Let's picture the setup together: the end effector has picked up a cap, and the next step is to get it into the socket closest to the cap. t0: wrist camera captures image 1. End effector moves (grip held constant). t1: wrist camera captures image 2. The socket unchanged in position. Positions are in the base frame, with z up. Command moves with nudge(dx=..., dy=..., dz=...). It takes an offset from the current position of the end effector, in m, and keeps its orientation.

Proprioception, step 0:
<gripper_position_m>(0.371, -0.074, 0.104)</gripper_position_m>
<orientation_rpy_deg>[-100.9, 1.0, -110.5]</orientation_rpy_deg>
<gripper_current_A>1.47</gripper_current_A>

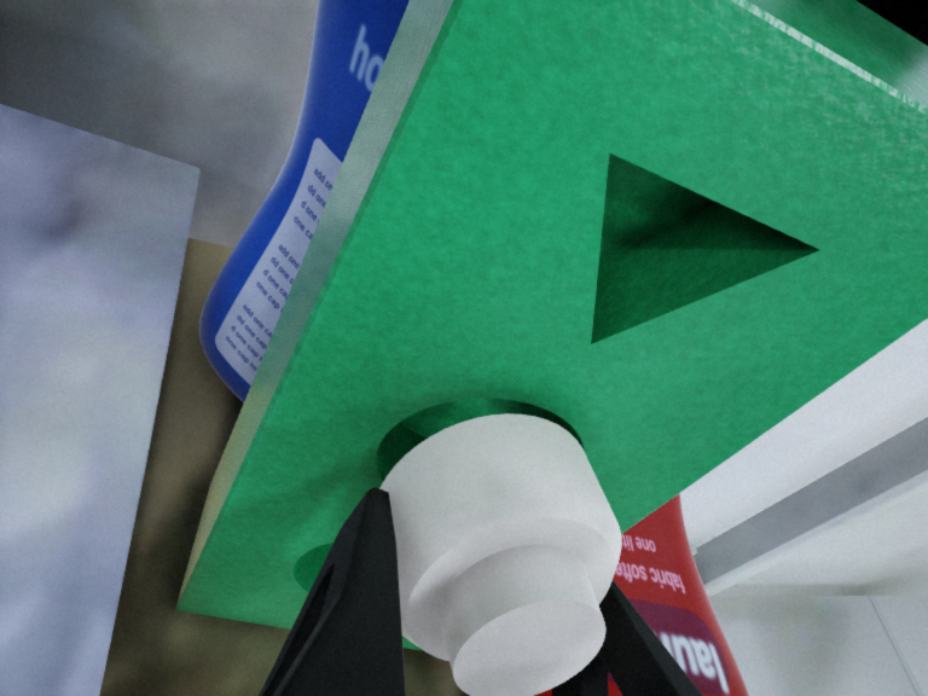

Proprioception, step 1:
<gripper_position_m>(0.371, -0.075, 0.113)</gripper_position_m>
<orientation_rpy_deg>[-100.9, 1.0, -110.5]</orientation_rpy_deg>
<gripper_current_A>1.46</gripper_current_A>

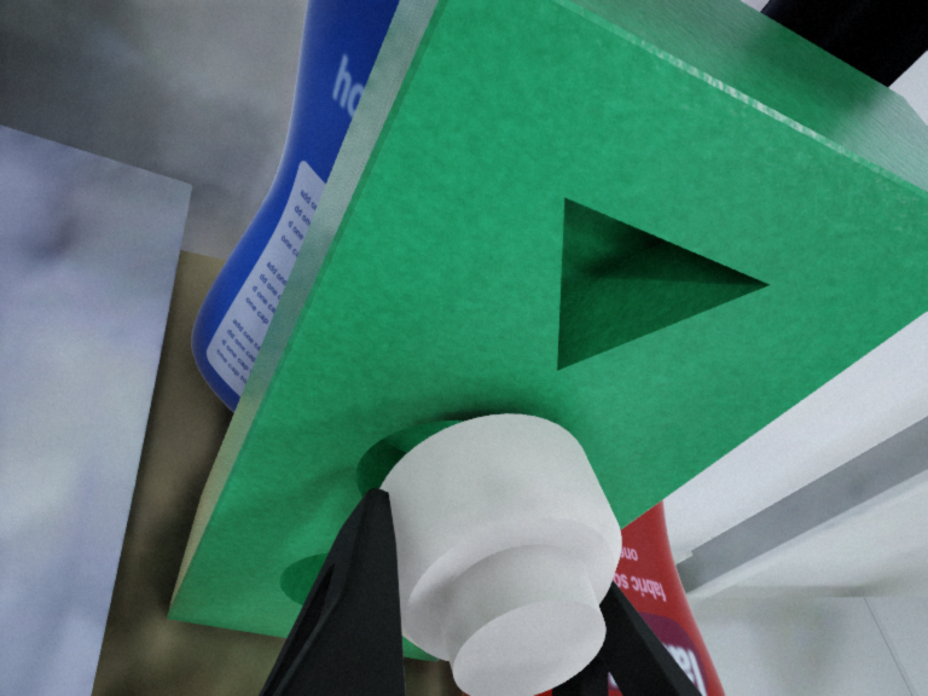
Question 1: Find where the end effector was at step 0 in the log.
(0.371, -0.074, 0.104)
